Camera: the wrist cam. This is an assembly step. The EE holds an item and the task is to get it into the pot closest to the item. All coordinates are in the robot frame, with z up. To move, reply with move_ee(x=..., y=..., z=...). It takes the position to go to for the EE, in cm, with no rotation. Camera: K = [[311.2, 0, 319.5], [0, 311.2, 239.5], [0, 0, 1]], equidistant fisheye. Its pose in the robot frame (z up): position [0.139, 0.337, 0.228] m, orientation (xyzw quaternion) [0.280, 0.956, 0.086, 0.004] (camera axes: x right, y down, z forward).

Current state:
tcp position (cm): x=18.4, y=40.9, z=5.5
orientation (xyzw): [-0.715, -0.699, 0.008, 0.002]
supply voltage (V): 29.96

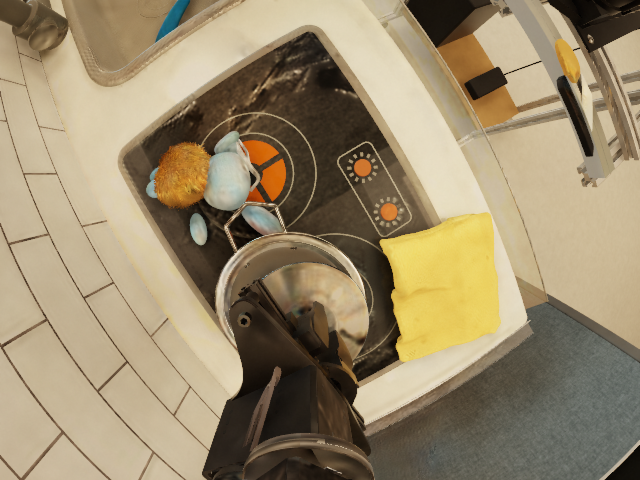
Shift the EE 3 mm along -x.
move_ee(x=18.1, y=40.9, z=5.5)
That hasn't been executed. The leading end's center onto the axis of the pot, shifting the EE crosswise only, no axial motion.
move_ee(x=19.0, y=39.8, z=5.5)
